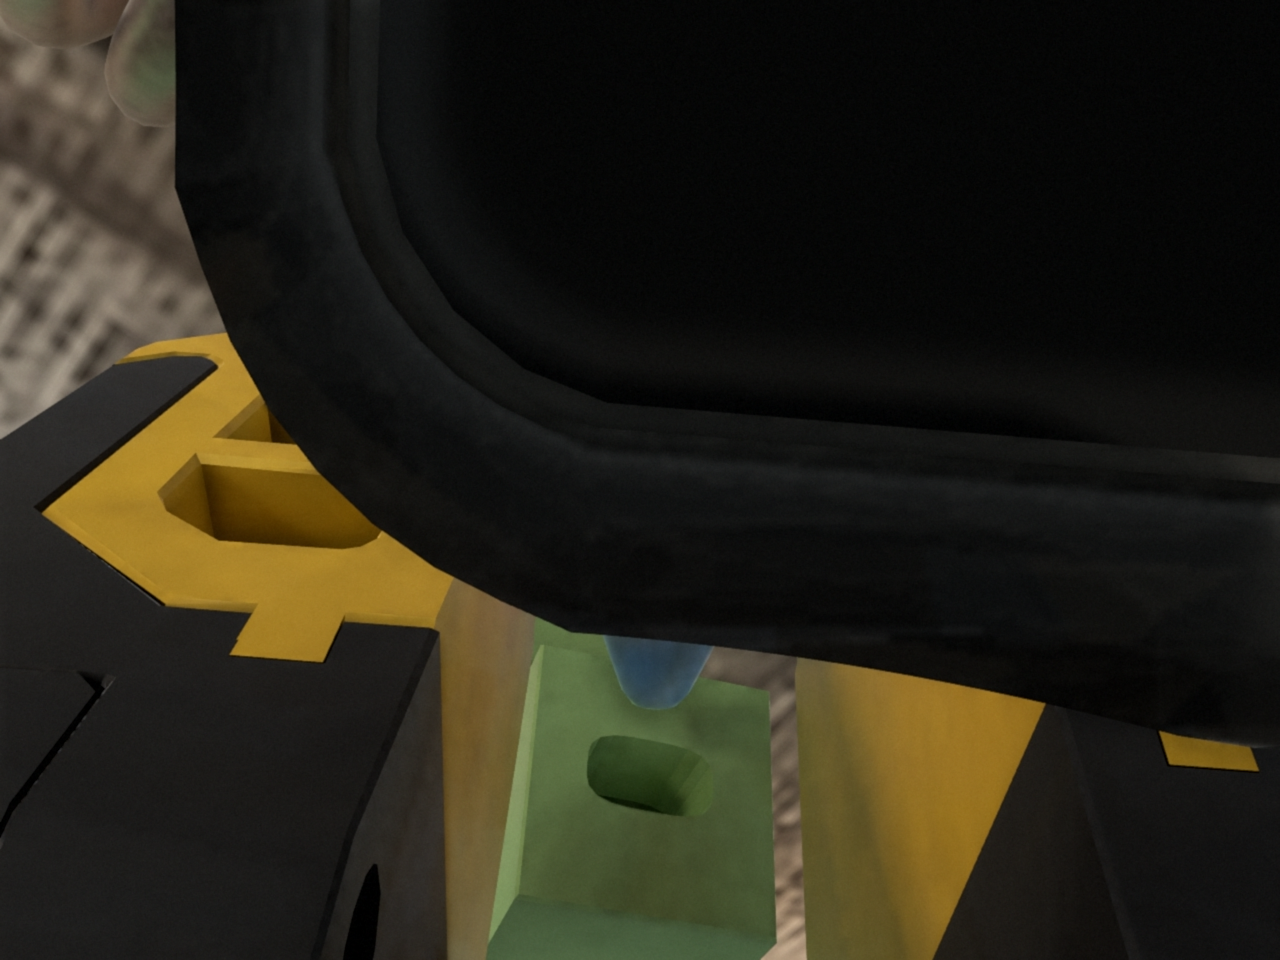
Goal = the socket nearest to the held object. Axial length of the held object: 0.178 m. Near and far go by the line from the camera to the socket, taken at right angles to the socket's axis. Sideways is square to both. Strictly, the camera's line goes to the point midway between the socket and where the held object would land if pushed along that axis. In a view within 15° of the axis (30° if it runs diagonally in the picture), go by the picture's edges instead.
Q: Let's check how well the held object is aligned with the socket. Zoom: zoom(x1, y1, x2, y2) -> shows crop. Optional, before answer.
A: zoom(450, 590, 750, 890)
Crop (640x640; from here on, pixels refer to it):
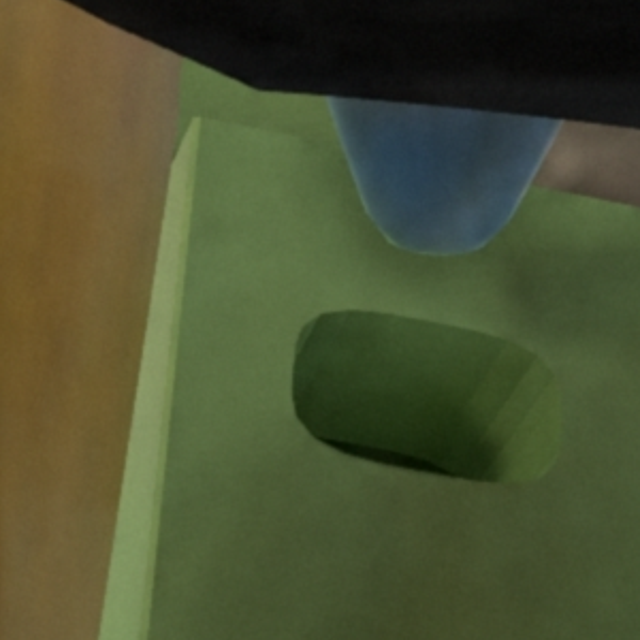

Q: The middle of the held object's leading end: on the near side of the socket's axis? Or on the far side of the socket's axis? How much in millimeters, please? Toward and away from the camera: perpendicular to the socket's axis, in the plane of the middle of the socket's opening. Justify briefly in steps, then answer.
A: Leading end at (435, 234), socket at (428, 395)
Gap along the axis ≈ 4.5 mm
Pushed straight in, it lands at (407, 279)
Its miss has a component of 86.1 px to the far side
Scale that way ≈ 16.84 px/mm
Offset = 86.1 / 16.84 = 5.1 mm
Answer: 5.1 mm to the far side

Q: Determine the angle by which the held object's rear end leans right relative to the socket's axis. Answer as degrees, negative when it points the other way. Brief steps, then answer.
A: Leading end at (435, 234)
10 mm back along its center line: (445, 110)
If it were straight, that would be at (500, 126)
The difference has a component of 54.7 px left
At about 21.4 px/mm, that's 54.7 / 21.4 = 2.6 mm
Its rear end leans asin(2.6 / 10) = 15° that way, so its leading end points right
Answer: -15

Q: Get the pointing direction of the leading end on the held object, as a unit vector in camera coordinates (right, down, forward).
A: [-0.04, 0.70, 0.72]

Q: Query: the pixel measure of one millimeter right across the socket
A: 20.5

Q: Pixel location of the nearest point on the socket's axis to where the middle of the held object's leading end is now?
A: (456, 352)
